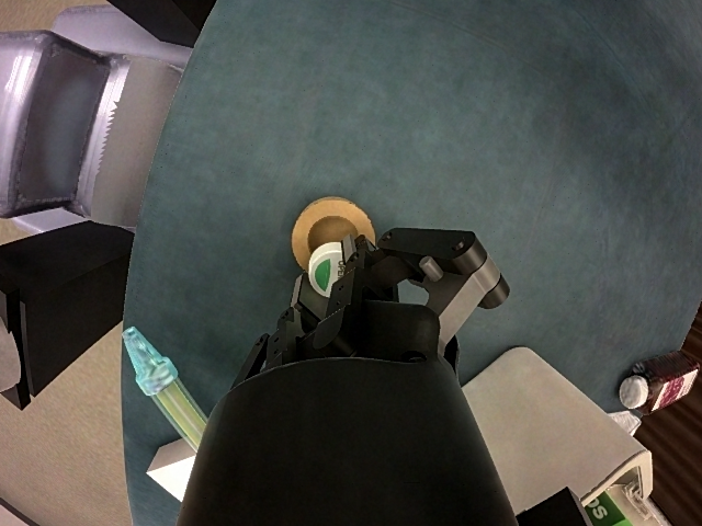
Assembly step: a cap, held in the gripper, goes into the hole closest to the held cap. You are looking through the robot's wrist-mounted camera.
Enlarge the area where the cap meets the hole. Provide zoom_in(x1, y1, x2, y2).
zoom_in(270, 190, 410, 330)
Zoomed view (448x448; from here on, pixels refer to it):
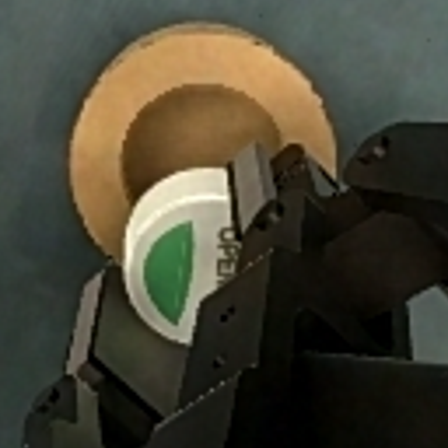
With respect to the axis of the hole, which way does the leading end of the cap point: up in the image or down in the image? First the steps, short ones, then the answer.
Leading end at (206, 243)
10 mm back along its center line: (208, 265)
If it were straight, that would be at (208, 258)
The difference has a component of 7.8 px down in the image
At about 5.27 px/mm, that's 7.8 / 5.27 = 1.5 mm
Its back end leans asin(1.5 / 10) = 9° that way, so its leading end points up in the image
Answer: Up
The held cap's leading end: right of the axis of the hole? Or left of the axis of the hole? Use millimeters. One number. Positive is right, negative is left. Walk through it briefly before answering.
Leading end at (206, 243), hole at (203, 166)
Gap along the axis ≈ 4.2 mm
Pushed straight in, it lands at (205, 238)
Its miss has a component of 1.7 px right
Scale that way ≈ 5.17 px/mm
Offset = 1.7 / 5.17 = 0.3 mm
Answer: +0.3
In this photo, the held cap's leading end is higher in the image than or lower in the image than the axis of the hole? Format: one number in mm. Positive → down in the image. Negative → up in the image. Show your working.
Leading end at (206, 243), hole at (203, 166)
Gap along the axis ≈ 4.2 mm
Pushed straight in, it lands at (205, 238)
Its miss has a component of 72.4 px down in the image
Scale that way ≈ 5.05 px/mm
Offset = 72.4 / 5.05 = 14.3 mm
Answer: +14.3
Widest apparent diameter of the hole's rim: 167 px
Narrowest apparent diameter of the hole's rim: 163 px
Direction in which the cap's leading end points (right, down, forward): [-0.07, -0.39, 0.92]
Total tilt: 9°
